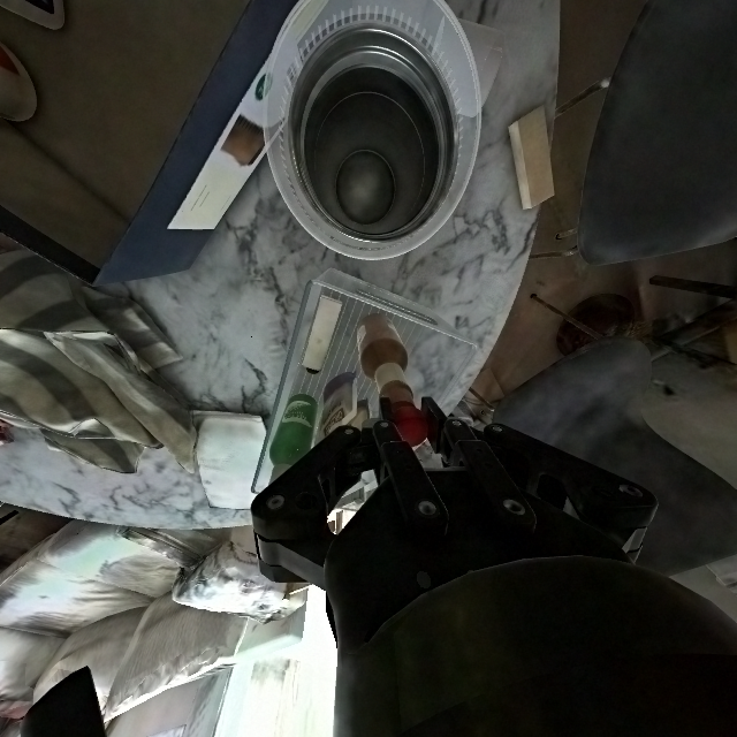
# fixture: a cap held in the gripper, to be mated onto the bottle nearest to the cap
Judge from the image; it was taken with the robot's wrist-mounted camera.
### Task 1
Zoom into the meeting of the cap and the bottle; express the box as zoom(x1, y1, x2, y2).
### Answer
zoom(350, 350, 470, 470)
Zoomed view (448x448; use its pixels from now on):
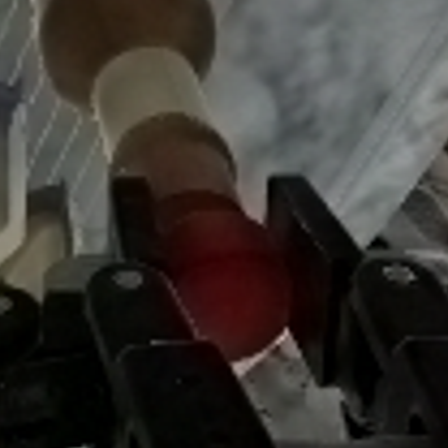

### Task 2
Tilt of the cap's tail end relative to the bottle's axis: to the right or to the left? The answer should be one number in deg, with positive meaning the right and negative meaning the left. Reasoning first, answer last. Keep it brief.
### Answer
Leading end at (210, 266)
10 mm back along its center line: (220, 303)
If it were straight, that would be at (222, 304)
The difference has a component of 1.7 px to the left
At about 5.81 px/mm, that's 1.7 / 5.81 = 0.3 mm
Its tail end leans asin(0.3 / 10) = 2° that way, so its leading end points to the right
Final answer: -2

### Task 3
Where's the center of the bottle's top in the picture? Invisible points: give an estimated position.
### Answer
(190, 238)

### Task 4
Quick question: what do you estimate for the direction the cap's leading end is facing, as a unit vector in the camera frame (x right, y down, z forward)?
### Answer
[-0.02, -0.45, 0.89]

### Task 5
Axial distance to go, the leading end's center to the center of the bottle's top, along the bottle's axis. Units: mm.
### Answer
6.4 mm

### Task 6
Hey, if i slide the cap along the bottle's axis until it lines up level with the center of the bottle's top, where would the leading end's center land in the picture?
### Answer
(204, 243)

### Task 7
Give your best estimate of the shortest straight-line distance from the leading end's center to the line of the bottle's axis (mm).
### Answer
2.9 mm
